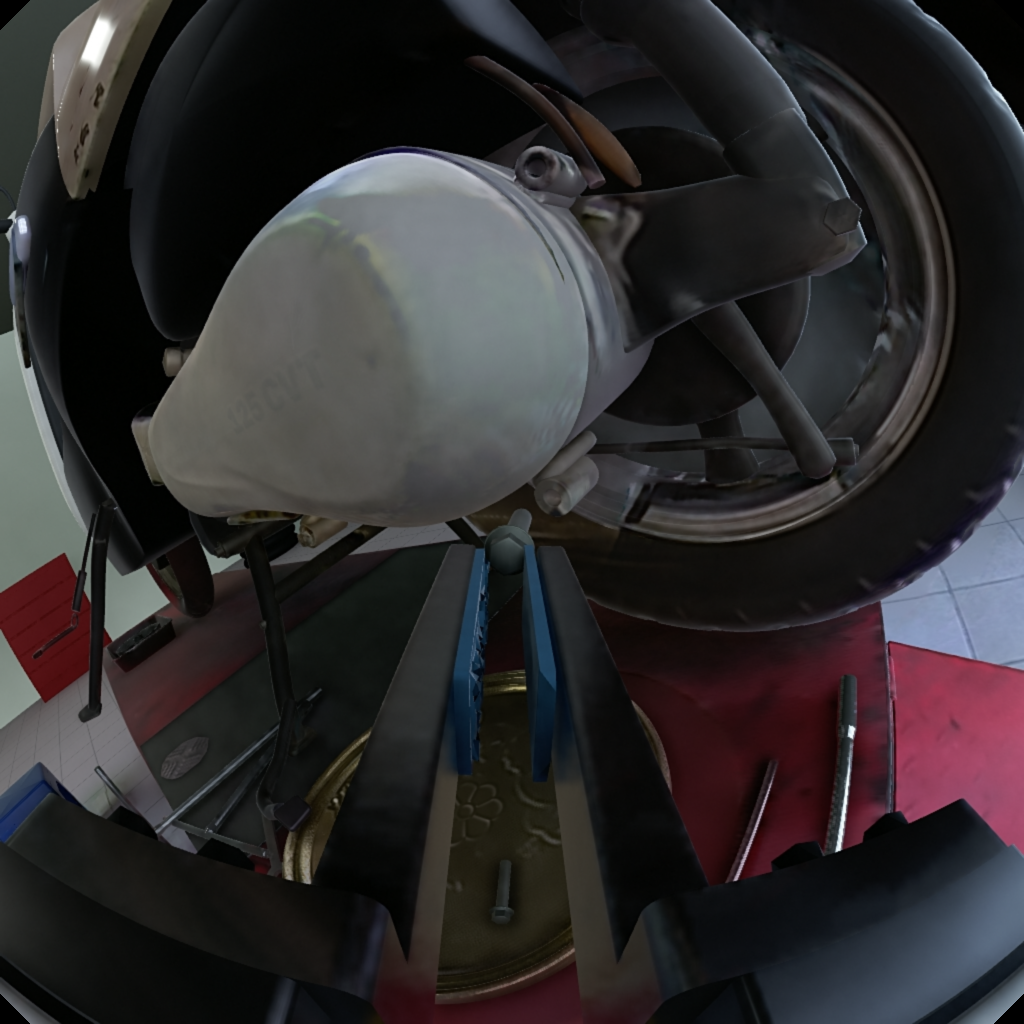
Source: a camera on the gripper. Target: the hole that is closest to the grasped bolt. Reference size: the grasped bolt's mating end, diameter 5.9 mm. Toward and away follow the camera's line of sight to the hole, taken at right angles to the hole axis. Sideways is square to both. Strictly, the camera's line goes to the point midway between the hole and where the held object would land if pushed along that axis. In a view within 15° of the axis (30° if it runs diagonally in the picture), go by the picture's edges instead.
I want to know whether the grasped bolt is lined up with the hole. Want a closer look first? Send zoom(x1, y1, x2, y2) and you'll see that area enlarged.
zoom(420, 430, 620, 630)
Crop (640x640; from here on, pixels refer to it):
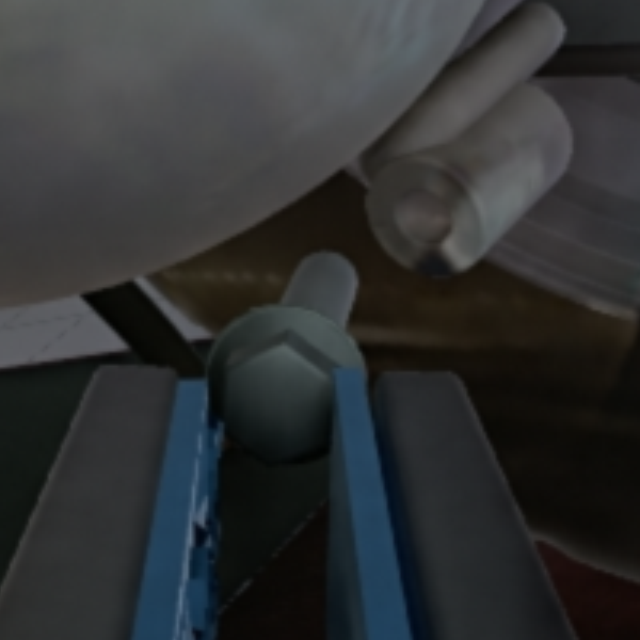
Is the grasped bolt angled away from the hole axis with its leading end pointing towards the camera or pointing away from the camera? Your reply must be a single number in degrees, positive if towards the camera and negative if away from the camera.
-29
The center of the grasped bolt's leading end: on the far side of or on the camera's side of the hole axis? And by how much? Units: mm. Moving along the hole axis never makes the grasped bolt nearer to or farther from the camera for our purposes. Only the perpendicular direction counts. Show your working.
Leading end at (326, 280), hole at (423, 219)
Gap along the axis ≈ 28.6 mm
Pushed straight in, it lands at (456, 162)
Its miss has a component of 62.8 px towards the camera
Scale that way ≈ 7.29 px/mm
Offset = 62.8 / 7.29 = 8.6 mm
Answer: 8.6 mm to the camera's side
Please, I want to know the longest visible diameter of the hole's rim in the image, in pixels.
58
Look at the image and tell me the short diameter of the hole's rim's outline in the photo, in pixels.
46
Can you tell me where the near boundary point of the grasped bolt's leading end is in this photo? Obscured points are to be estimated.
(347, 257)
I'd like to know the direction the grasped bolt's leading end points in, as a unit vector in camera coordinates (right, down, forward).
[0.11, -0.21, 0.97]
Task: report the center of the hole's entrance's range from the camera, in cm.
17.4 cm
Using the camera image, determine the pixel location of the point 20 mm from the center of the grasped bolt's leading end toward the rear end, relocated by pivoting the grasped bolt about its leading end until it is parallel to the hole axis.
(210, 385)
